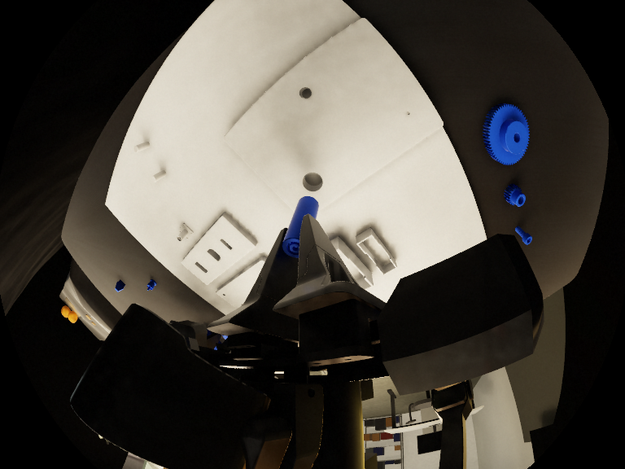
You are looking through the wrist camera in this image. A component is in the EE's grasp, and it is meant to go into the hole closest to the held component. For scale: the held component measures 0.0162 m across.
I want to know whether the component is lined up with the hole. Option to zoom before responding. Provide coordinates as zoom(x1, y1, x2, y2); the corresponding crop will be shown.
zoom(260, 150, 360, 250)
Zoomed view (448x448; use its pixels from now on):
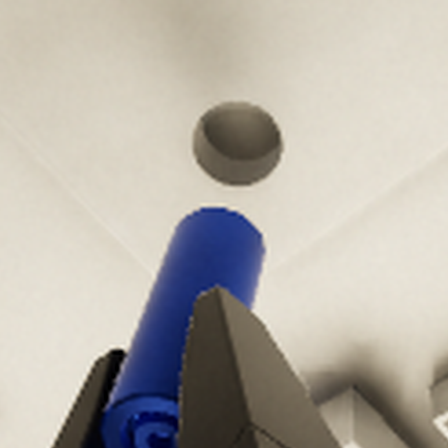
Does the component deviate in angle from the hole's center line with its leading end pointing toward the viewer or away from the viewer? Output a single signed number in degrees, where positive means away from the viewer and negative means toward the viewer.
-6
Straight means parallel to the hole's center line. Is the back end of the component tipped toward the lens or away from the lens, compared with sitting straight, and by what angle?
Away from the lens, 6°
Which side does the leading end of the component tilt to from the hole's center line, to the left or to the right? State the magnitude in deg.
right, 1 deg
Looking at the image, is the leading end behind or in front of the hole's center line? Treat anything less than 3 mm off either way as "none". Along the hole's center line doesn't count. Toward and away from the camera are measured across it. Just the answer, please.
behind
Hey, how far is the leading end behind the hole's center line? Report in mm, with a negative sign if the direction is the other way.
10
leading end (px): x=218, y=247
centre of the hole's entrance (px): x=237, y=144
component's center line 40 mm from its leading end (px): x=172, y=399
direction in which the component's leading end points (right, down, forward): [0.14, -0.63, 0.76]
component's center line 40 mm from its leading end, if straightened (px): x=185, y=376
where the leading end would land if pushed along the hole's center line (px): x=232, y=195
